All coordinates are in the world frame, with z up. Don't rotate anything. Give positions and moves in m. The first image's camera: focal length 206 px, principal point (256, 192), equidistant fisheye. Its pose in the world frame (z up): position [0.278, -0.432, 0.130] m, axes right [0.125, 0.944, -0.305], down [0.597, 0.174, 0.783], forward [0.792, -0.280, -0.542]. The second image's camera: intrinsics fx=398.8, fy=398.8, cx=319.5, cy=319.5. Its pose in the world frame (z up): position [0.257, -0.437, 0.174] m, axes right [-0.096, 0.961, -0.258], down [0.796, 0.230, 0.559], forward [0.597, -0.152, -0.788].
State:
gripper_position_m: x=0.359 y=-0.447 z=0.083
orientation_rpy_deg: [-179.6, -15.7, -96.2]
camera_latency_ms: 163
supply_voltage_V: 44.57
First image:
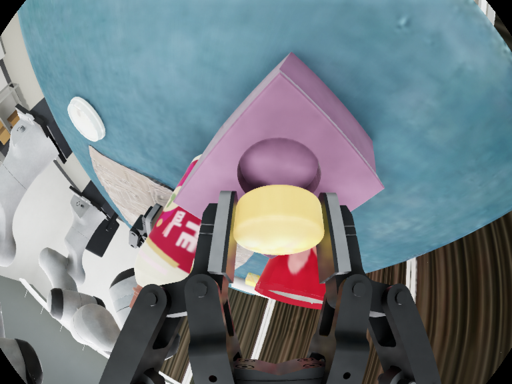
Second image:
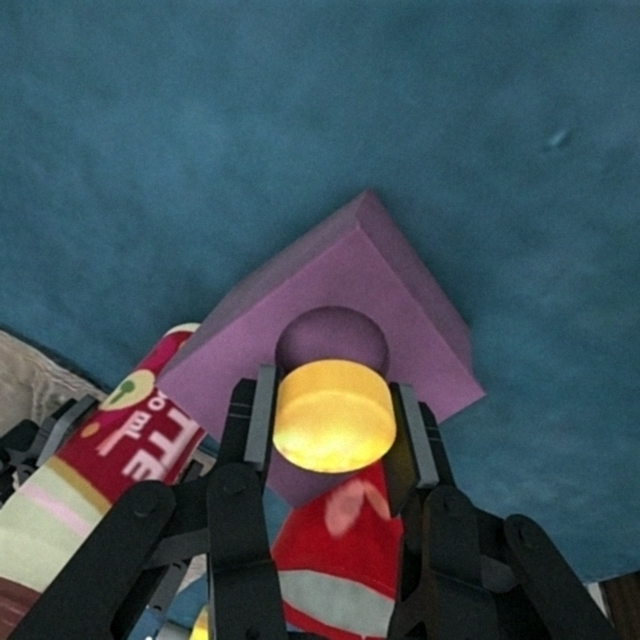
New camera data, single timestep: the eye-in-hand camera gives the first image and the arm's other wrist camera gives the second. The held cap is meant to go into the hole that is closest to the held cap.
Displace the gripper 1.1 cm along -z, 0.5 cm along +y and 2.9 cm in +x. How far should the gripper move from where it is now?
x=0.029 y=0.005 z=-0.011
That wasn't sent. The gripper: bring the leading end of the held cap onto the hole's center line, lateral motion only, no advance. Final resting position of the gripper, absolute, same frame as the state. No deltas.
x=0.355 y=-0.447 z=0.082
